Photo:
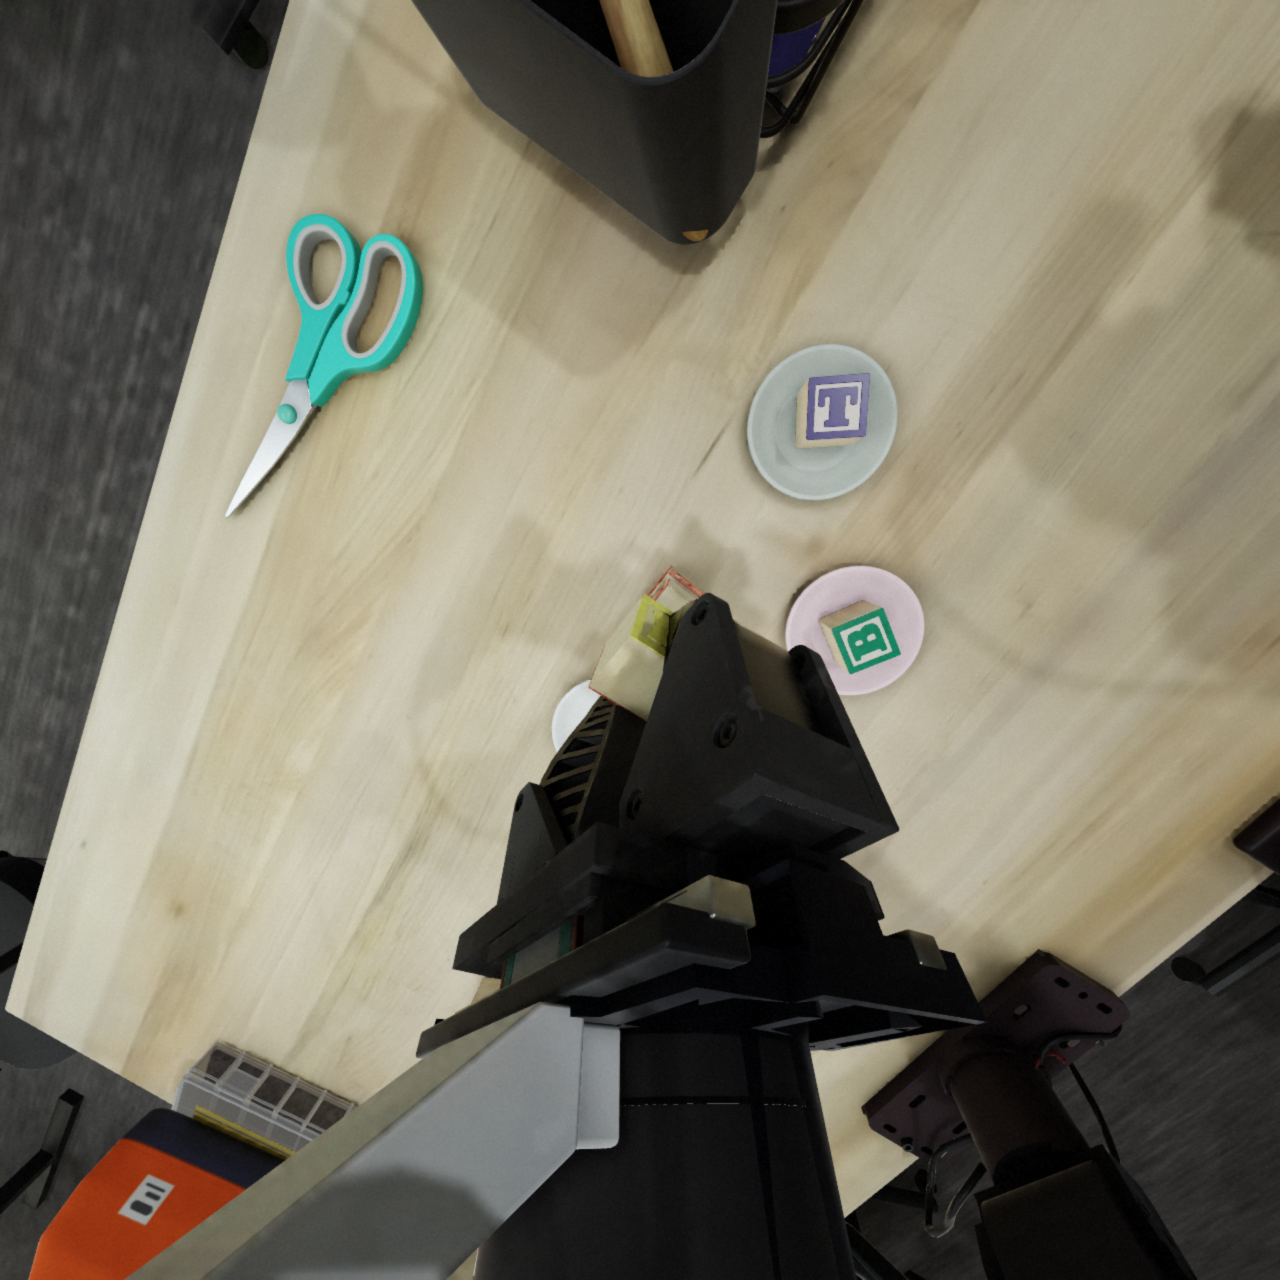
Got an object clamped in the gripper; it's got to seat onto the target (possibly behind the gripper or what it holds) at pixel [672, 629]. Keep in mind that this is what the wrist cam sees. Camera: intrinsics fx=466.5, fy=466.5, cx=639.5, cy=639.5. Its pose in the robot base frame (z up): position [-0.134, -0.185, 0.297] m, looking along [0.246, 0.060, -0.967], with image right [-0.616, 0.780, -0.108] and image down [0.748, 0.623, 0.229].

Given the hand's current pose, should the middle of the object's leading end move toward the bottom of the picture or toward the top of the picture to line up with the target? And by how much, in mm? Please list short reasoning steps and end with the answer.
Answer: Leading end at (653, 638), target at (672, 629)
Gap along the axis ≈ 25.3 mm
Pushed straight on, it lands at (658, 625)
Its miss has a component of 3.7 px toward the top of the picture
Scale that way ≈ 2.14 px/mm
Offset = 3.7 / 2.14 = 1.7 mm
So: Down, 1.7 mm
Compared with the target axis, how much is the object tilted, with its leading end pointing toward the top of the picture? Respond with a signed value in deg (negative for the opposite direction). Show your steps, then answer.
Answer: Leading end at (653, 638)
20 mm back along its center line: (646, 668)
If it were straight, that would be at (649, 650)
The difference has a component of 19.0 px toward the bottom of the picture
At about 2.62 px/mm, that's 19.0 / 2.62 = 7.3 mm
Its rear end leans asin(7.3 / 20) = 21° that way, so its leading end points toward the top of the picture
So: 21
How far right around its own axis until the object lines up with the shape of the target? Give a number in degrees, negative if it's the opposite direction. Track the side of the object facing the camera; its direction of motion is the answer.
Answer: 3
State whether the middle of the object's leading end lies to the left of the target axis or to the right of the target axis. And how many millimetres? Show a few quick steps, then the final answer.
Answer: Leading end at (653, 638), target at (672, 629)
Gap along the axis ≈ 25.3 mm
Pushed straight on, it lands at (658, 625)
Its miss has a component of 14.2 px left
Scale that way ≈ 2.18 px/mm
Offset = 14.2 / 2.18 = 6.5 mm
So: Left, 6.5 mm
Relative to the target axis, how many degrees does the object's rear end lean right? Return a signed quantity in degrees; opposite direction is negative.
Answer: -4
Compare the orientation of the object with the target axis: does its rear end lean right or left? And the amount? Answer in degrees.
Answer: Left, 4°
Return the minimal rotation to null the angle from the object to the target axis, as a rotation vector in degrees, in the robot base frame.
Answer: [10, -19, 0]
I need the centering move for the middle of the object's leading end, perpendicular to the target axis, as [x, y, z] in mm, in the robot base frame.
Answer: [-2.7, 6.2, 0.0]
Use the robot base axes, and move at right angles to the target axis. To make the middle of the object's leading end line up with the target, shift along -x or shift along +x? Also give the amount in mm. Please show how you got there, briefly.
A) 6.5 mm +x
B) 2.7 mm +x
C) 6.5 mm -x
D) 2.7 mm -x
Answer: Move right ≈ 6.5 mm, along [-0.62, 0.78, 0.00]
Move toward the bottom of the picture ≈ 1.7 mm, along [0.78, 0.62, 0.00]
x: 6.5 × -0.62 + 1.7 × 0.78 = -2.7 mm
So: D
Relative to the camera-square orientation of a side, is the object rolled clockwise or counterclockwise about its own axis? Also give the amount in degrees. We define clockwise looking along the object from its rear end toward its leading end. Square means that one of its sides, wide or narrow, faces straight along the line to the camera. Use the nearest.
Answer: Clockwise, 22°
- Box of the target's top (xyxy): [626, 583, 718, 673]
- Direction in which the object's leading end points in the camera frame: [0.16, -0.56, 0.81]
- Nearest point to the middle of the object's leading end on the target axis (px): (669, 642)
